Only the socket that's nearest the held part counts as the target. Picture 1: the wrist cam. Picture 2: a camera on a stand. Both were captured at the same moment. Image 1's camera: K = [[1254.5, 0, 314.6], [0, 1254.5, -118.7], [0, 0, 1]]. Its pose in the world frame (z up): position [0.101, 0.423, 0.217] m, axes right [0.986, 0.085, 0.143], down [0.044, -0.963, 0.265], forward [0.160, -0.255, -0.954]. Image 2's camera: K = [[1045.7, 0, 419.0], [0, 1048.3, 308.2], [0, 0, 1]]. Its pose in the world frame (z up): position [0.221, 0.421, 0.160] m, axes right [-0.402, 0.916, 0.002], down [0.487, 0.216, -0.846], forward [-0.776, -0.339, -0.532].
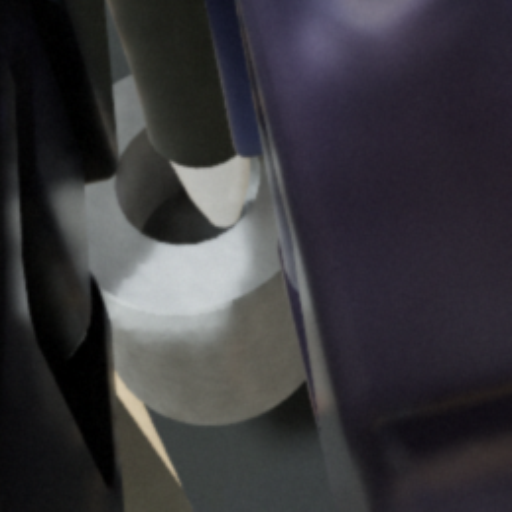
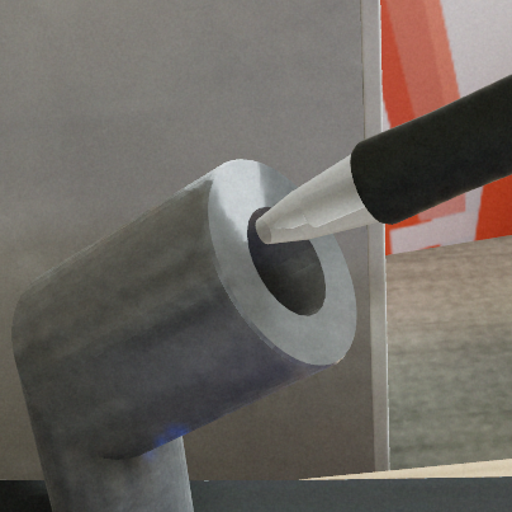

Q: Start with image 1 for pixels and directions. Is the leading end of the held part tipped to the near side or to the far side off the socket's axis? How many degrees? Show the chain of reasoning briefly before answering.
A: Leading end at (224, 212)
30 mm back along its center line: (187, 45)
If it were straight, that would be at (197, 69)
The difference has a component of 27.4 px to the far side
At about 9.15 px/mm, that's 27.4 / 9.15 = 3.0 mm
Its tail end leans asin(3.0 / 30) = 6° that way, so its leading end points to the near side
=> near side, 6°
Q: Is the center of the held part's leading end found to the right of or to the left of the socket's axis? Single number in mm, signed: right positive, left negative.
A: 3.2
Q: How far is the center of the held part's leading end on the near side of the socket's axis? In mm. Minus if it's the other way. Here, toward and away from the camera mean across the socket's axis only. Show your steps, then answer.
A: Image 1: leading end at (224, 212), socket at (187, 175)
Image 2: leading end at (263, 231), socket at (287, 260)
Let g be the gap along the axis, d the offset away from image 1's camera, and s the offset to the right in image 1
s ≈ 3.2 mm
In image 1 it looks -4.9 mm out along the axis: 0.46 g + 0.89 d - 0.02 s = -4.9
In image 2 it looks -1.0 mm out along the axis: 0.86 g + 0.17 d - 0.48 s = -1.0
Solving: g = 1.9 mm, d = -6.4 mm
=> 6.4
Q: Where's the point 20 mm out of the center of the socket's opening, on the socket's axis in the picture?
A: (166, 85)
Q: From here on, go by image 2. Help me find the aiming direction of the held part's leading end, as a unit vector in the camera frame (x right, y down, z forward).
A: [-0.87, 0.32, 0.38]
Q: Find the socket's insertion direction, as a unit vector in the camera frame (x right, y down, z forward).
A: [-0.81, 0.39, 0.43]
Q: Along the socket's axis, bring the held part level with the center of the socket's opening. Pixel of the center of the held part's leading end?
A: (252, 237)
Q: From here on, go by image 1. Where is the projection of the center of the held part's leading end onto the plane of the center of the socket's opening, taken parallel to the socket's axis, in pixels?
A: (226, 220)
